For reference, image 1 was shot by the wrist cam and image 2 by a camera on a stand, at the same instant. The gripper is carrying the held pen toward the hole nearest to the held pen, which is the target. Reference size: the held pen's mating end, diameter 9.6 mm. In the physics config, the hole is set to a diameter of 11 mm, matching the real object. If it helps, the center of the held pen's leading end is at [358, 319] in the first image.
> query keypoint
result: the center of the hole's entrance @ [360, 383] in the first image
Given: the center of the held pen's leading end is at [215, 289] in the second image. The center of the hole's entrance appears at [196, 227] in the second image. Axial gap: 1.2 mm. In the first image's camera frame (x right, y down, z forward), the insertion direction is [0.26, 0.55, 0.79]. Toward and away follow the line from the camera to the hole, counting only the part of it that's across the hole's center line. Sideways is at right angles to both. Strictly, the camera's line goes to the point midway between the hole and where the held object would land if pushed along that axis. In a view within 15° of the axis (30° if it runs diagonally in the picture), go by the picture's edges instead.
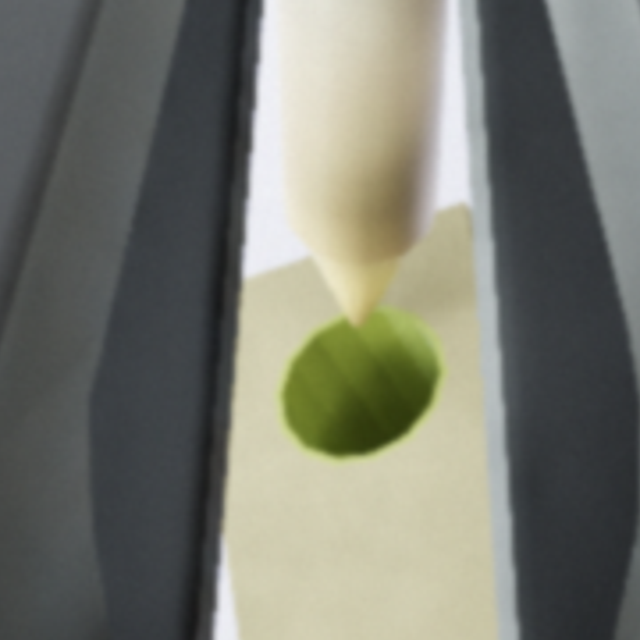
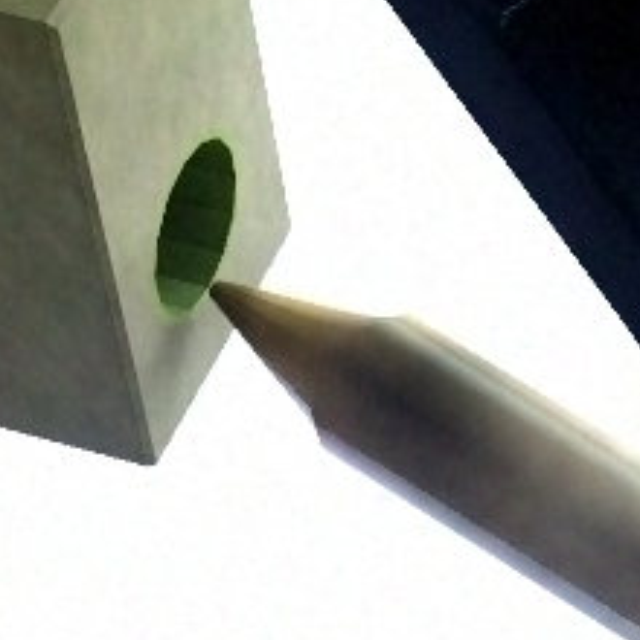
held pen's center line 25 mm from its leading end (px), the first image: [361, 82]
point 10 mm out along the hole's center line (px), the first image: [305, 305]
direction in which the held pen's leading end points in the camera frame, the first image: [-0.09, 0.59, 0.80]
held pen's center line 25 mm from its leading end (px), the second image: [520, 476]
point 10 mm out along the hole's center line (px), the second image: [349, 265]
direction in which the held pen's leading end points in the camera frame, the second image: [-0.74, -0.41, 0.53]
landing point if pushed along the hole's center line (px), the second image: [198, 284]
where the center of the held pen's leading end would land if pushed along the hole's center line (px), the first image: [364, 328]
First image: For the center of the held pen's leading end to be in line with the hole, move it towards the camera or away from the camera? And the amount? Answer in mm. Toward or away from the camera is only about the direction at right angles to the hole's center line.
towards, 3.6 mm
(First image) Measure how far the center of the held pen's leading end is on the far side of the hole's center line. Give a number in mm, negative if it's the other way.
3.6
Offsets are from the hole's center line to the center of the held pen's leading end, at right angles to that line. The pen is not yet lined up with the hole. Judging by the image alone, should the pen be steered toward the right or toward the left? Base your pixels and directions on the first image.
Toward the left
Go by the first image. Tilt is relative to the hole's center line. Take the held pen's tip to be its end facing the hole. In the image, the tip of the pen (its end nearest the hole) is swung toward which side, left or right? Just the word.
left
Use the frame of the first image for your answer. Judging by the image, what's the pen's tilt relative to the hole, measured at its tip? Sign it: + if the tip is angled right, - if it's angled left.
-18°
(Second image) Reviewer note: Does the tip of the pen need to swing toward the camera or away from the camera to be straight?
The tip needs to swing 15° toward the camera.
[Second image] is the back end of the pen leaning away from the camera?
no
